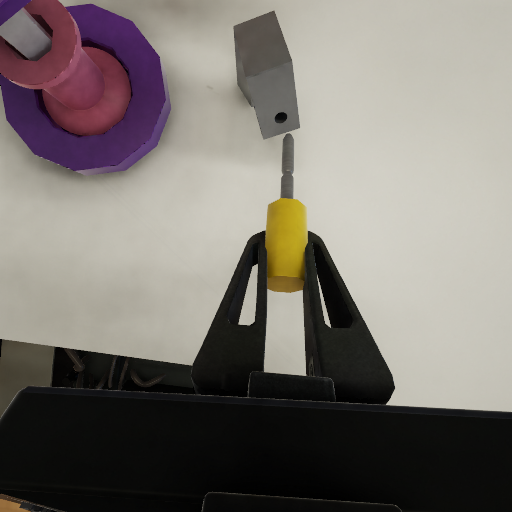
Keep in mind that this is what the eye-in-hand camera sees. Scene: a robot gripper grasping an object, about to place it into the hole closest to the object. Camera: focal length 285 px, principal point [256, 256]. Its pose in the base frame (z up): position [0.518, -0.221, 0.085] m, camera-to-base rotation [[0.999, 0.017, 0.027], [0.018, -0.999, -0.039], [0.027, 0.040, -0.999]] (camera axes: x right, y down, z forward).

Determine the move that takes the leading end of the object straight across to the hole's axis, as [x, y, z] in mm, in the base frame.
[-1.8, 0.4, 1.5]
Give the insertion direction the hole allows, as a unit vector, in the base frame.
[-0.17, 0.88, -0.45]
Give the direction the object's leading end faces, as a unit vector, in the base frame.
[0.07, 0.87, -0.49]
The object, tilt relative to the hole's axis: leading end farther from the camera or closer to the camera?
farther
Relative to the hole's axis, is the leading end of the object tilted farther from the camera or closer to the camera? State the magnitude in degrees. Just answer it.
farther, 7°
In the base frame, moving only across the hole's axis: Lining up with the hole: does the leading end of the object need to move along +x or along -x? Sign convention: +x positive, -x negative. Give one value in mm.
-1.8
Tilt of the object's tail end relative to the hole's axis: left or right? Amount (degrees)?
left, 12°
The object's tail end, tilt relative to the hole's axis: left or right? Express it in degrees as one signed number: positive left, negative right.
12
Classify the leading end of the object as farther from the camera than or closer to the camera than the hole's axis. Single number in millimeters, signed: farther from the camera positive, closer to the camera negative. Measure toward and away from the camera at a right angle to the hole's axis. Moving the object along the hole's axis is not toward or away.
2.0
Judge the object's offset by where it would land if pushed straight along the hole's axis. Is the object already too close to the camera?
No
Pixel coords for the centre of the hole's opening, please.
[280, 117]
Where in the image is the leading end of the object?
[288, 135]
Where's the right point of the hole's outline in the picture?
[287, 115]
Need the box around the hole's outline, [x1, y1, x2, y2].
[274, 112, 287, 123]
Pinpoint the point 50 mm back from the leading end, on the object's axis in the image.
[286, 214]
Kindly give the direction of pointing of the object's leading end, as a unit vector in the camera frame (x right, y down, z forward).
[0.07, -0.89, 0.46]
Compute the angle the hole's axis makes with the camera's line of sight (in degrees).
42°
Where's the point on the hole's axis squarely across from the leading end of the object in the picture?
[285, 133]
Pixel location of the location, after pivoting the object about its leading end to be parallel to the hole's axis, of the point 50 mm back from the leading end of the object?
[312, 216]
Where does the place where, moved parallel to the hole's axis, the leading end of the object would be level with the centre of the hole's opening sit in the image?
[283, 120]
